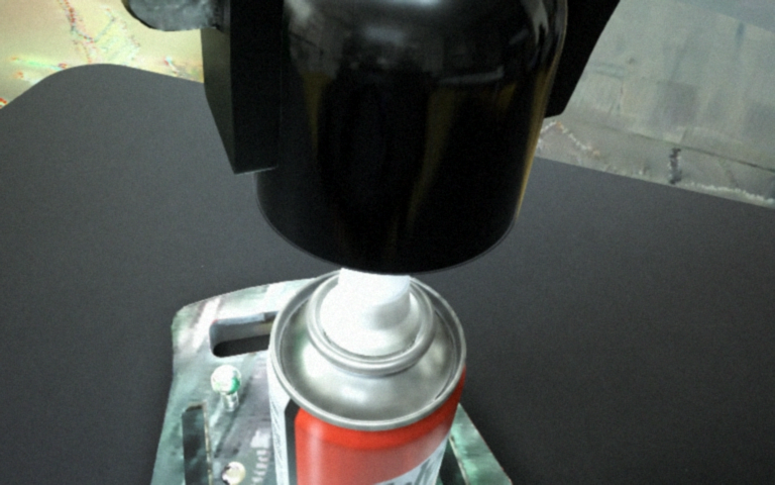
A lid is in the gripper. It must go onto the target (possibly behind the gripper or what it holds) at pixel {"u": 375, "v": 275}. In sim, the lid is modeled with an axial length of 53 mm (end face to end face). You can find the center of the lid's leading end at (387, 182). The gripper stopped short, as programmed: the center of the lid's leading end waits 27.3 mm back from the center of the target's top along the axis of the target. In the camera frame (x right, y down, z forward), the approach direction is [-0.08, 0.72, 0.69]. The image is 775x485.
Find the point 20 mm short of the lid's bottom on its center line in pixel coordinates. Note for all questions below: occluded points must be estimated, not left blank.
(396, 92)
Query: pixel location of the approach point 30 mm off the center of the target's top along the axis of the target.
(385, 171)
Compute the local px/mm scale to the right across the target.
4.3
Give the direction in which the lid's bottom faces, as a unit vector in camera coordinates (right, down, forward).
[-0.08, 0.74, 0.67]
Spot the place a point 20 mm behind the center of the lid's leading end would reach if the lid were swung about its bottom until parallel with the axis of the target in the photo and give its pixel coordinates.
(397, 94)
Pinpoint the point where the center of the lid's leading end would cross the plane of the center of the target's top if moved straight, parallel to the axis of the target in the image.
(378, 276)
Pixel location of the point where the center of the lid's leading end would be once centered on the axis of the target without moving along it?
(384, 181)
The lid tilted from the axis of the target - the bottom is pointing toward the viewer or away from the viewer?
Toward
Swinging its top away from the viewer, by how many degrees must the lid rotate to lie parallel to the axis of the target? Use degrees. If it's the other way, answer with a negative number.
-1.7
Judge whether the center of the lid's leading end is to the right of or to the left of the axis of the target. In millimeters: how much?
Right, 1 mm
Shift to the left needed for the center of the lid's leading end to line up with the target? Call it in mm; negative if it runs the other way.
1
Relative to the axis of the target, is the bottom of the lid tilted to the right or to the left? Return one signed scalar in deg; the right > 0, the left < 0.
0.4
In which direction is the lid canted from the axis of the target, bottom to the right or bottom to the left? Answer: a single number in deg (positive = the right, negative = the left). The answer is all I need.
0.4
